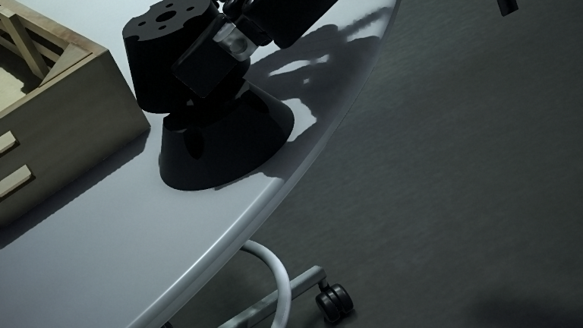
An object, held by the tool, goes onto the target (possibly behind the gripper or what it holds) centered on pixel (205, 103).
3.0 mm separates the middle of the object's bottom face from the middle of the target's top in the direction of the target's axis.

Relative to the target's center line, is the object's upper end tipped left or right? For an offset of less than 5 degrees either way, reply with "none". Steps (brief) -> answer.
Bottom at (193, 79)
30 mm back along its center line: (171, 29)
If it were straight, that would be at (168, 30)
The difference has a component of 3.4 px right
At about 2.0 px/mm, that's 3.4 / 2.0 = 1.7 mm
Its upper end leans asin(1.7 / 30) = 3° that way, so its bottom points left
Answer: none
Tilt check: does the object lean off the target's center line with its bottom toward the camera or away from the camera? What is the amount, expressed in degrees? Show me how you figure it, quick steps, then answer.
If it were straight, the object would be seen about 66° from end-on
It's seen about 66° from end-on
Its upper end leans 66 - 66 = 0°
Answer: 0 degrees
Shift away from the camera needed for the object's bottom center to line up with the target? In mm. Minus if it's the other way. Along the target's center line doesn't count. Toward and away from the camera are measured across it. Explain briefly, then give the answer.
Bottom at (193, 79), target at (205, 103)
Gap along the axis ≈ 3.0 mm
Pushed straight on, it lands at (196, 84)
Its miss has a component of 21.6 px away from the camera
Scale that way ≈ 0.84 px/mm
Offset = 21.6 / 0.84 = 25.7 mm
Answer: -25.7
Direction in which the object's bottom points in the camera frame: [0.33, 0.81, 0.50]
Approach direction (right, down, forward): [0.38, 0.78, 0.50]
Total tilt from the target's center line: 3 degrees
